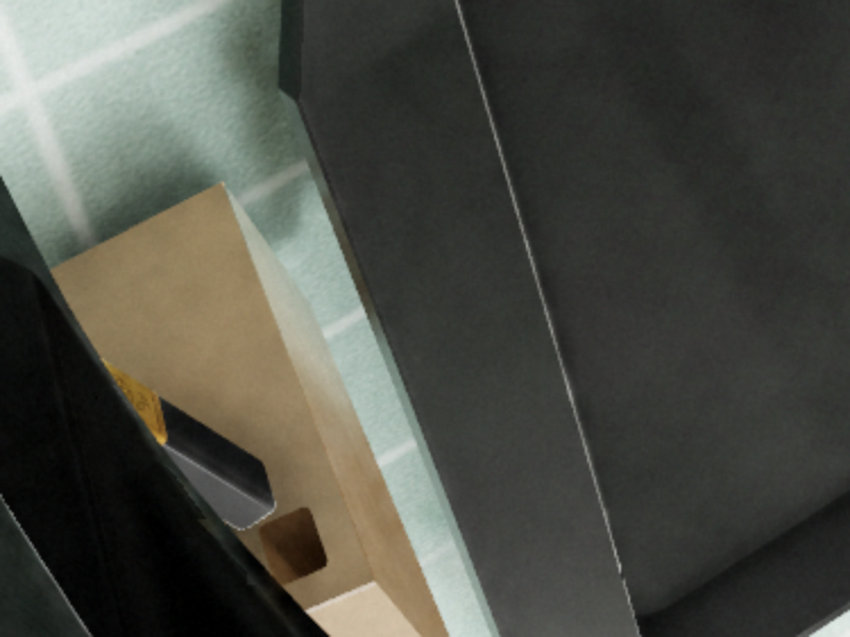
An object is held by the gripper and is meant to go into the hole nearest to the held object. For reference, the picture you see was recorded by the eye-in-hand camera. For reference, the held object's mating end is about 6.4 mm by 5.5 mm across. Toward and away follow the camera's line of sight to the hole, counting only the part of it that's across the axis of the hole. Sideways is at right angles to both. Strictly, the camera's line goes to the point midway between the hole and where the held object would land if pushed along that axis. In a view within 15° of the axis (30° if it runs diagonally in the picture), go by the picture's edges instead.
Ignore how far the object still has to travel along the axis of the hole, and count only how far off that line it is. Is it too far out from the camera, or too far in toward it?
Too far out from the camera, 1 mm.

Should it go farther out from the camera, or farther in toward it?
Farther in toward the camera, 1 mm.

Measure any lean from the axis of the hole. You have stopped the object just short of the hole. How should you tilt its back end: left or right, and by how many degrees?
Right, 13°

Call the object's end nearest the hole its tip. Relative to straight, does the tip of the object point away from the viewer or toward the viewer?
toward

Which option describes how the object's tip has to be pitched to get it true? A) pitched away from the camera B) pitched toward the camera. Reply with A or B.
A
